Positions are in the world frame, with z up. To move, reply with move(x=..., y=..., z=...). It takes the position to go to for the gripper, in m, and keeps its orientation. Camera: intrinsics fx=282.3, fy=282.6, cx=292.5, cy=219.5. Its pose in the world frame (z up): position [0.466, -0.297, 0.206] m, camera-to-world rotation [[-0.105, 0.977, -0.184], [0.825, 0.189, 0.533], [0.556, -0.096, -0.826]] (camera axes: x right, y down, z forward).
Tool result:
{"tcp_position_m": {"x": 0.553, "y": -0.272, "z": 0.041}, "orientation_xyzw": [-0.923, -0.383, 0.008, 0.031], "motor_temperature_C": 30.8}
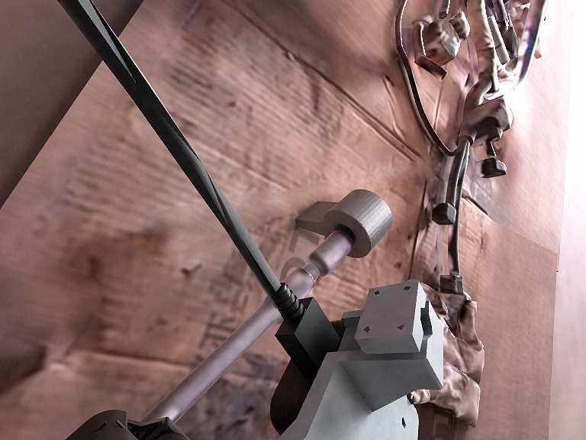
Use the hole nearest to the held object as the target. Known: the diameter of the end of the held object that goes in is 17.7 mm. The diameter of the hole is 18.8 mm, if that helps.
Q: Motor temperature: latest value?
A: 30.8 C
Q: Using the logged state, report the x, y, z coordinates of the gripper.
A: {"x": 0.553, "y": -0.272, "z": 0.041}
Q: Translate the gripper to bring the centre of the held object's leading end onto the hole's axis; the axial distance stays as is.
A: move(x=0.552, y=-0.273, z=0.040)
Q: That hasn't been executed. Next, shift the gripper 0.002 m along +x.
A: move(x=0.555, y=-0.272, z=0.041)
